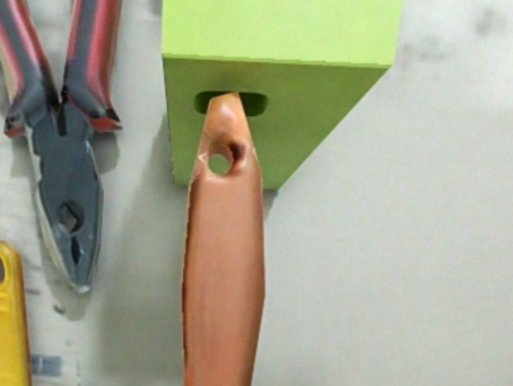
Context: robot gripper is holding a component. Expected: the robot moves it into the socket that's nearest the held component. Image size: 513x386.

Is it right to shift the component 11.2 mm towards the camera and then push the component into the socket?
Not yet. That move goes the wrong way. Move the component 11.2 mm away from the camera. Then push it straight in.
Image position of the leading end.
(229, 95)
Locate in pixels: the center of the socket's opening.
(230, 104)
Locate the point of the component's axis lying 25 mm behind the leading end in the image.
(224, 192)
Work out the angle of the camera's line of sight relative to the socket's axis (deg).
63
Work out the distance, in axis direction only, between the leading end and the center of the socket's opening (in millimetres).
3.4
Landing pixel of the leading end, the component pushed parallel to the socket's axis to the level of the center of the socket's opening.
(230, 80)
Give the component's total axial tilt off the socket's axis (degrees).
1
